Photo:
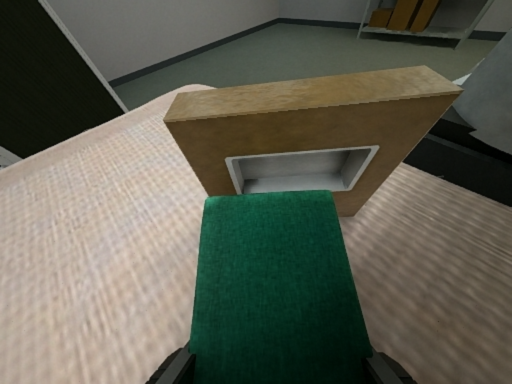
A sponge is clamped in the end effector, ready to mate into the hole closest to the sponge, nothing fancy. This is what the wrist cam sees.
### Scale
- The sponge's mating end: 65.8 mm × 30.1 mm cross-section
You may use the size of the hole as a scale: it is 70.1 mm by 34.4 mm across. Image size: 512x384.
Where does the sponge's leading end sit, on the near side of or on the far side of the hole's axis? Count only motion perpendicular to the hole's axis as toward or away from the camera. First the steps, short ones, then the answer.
Leading end at (267, 203), hole at (295, 176)
Gap along the axis ≈ 11.8 mm
Pushed straight in, it lands at (266, 187)
Its miss has a component of 7.7 px to the far side
Scale that way ≈ 1.0 px/mm
Offset = 7.7 / 1.0 = 7.7 mm
So: far side
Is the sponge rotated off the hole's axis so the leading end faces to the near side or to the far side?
near side
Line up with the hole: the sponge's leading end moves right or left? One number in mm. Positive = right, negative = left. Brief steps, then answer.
Leading end at (267, 203), hole at (295, 176)
Gap along the axis ≈ 11.8 mm
Pushed straight in, it lands at (266, 187)
Its miss has a component of 31.0 px left
Scale that way ≈ 1.65 px/mm
Offset = 31.0 / 1.65 = 18.8 mm
So: 18.8
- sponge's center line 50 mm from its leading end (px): (272, 303)
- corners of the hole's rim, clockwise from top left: (230, 159), (372, 147), (347, 189), (241, 195)
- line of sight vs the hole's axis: 51°
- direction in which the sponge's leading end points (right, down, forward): [-0.02, -0.88, 0.48]
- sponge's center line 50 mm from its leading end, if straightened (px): (272, 304)
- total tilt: 6°
